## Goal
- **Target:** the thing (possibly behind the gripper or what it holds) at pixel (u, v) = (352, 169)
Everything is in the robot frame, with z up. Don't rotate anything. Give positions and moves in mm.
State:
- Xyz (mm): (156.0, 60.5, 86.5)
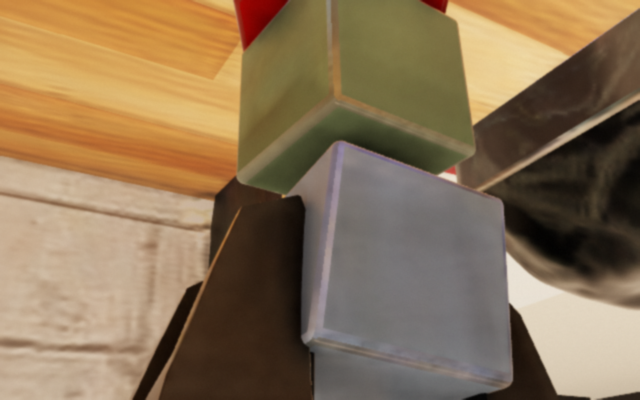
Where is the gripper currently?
(156.0, 60.5, 86.5)

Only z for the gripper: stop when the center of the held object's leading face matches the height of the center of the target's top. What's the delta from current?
(0.0, 0.0, -7.9)

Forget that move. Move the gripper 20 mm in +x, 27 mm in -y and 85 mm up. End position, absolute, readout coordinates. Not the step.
(176.0, 33.5, 171.5)
